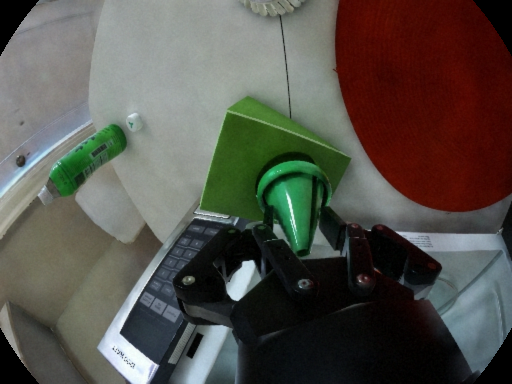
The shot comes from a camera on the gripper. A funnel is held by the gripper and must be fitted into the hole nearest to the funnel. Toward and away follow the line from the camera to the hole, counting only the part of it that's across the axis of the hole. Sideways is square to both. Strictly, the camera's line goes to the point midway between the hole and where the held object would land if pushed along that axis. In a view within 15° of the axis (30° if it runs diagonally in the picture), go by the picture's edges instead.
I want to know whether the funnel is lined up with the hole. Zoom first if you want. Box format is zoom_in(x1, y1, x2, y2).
zoom_in(220, 120, 390, 290)
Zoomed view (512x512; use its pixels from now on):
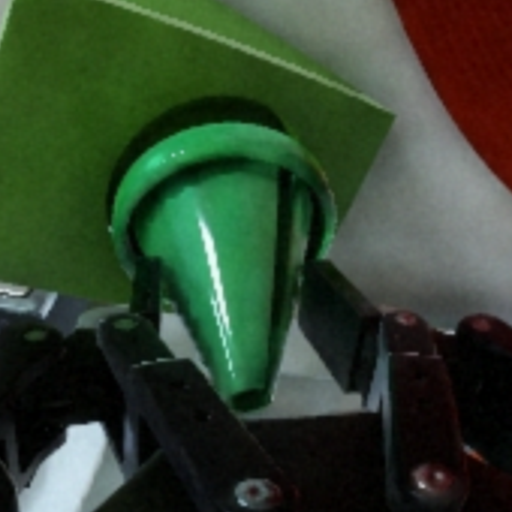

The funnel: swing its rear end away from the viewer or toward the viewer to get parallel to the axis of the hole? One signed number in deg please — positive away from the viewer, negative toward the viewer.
-2

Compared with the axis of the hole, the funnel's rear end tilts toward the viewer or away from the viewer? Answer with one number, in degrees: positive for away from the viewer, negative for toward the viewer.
+2

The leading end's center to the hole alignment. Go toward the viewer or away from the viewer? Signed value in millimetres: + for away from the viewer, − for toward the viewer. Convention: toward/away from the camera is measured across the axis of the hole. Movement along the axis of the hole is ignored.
-1.6

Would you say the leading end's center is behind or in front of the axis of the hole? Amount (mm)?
behind, 1.6 mm

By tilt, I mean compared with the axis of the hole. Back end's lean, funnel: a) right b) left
b

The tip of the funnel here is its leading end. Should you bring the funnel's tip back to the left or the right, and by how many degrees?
The left, 16°
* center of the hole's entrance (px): [211, 197]
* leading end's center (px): [222, 216]
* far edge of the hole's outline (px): [256, 263]
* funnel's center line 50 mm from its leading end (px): [241, 340]
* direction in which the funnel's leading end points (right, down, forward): [0.04, -0.64, 0.76]
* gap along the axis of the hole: 10.4 mm
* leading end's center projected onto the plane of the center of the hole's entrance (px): [212, 201]
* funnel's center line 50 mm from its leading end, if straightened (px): [286, 312]
